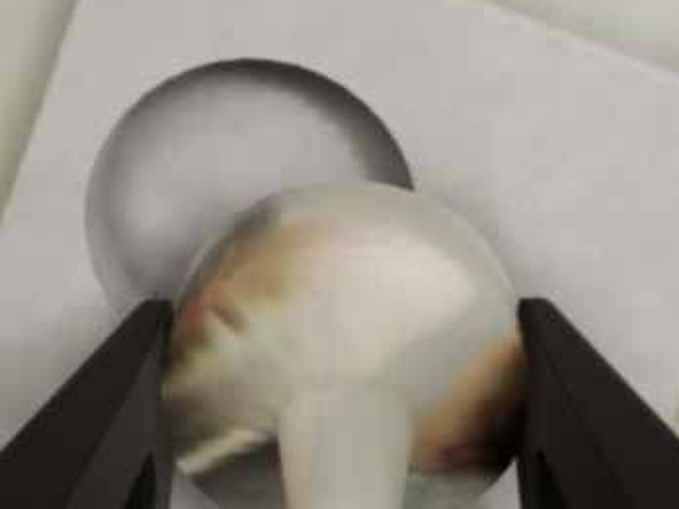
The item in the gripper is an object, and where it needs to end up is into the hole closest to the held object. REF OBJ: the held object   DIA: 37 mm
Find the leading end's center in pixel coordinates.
(346, 322)
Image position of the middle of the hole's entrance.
(251, 223)
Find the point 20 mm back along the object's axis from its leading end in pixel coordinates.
(345, 461)
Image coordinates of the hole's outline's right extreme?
(416, 247)
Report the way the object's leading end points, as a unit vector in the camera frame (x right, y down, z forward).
[-0.02, -0.39, 0.92]
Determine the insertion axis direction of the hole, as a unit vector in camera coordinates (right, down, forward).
[-0.02, -0.15, 0.99]
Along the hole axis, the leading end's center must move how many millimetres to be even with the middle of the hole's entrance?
6.8 mm
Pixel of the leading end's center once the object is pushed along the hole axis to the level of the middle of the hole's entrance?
(346, 298)
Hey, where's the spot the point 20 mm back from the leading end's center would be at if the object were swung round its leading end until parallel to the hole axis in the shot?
(343, 414)
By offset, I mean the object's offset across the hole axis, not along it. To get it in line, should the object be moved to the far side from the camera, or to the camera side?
To the camera side, 7.3 mm.
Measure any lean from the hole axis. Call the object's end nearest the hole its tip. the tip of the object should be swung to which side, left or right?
right
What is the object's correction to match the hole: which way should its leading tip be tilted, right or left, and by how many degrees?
Right, 2.5 degrees
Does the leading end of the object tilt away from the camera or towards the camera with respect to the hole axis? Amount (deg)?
towards, 14.4 degrees
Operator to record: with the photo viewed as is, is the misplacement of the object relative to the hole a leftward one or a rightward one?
Rightward
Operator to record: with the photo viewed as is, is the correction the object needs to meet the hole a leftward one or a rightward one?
Leftward
